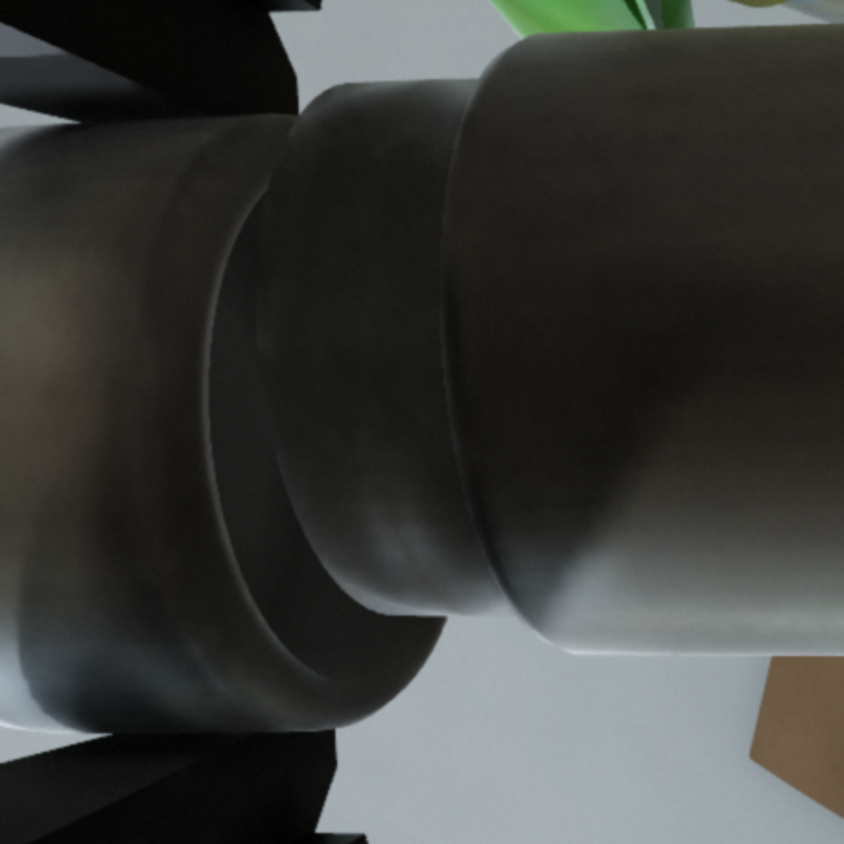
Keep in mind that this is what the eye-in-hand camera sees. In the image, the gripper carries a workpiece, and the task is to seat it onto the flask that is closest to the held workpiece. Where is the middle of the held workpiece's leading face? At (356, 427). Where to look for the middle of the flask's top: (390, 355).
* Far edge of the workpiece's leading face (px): (476, 419)
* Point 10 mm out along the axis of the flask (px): (298, 357)
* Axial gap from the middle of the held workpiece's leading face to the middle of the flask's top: 2.8 mm
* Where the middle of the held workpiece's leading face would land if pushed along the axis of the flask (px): (382, 427)

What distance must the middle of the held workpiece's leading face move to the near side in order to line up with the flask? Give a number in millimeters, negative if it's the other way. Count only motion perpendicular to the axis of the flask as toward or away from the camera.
-2.9

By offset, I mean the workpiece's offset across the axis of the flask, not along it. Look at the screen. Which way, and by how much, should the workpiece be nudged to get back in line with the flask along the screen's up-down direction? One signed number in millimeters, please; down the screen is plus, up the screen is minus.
-7.3 mm
